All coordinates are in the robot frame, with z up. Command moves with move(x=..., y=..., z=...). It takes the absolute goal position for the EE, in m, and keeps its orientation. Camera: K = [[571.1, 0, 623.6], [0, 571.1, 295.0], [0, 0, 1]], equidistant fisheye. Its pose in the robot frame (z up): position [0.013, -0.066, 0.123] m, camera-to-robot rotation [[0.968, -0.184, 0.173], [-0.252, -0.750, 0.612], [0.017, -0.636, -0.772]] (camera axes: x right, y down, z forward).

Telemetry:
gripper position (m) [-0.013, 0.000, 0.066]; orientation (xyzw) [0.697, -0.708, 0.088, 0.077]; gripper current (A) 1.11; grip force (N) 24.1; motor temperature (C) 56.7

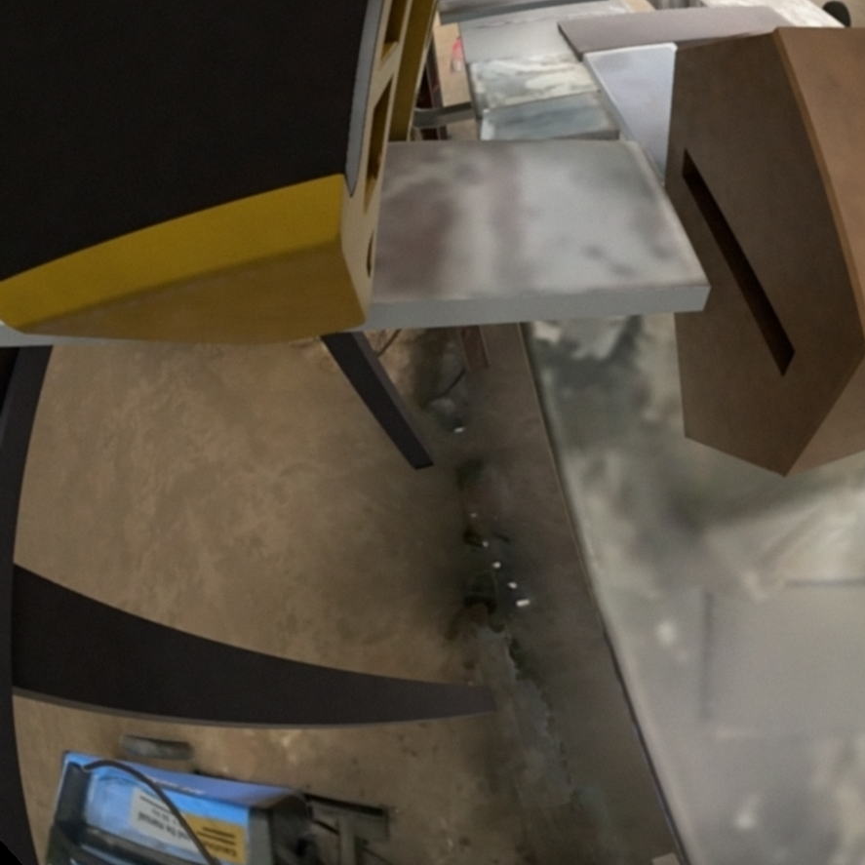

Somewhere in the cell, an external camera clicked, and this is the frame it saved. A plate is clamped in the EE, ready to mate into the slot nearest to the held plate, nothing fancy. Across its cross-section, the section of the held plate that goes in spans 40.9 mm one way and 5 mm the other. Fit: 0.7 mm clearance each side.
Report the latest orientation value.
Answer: [0.697, -0.708, 0.088, 0.077]
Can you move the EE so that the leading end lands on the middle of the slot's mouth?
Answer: move(x=-0.008, y=-0.013, z=0.070)
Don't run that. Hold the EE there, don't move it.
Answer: move(x=-0.013, y=0.000, z=0.066)
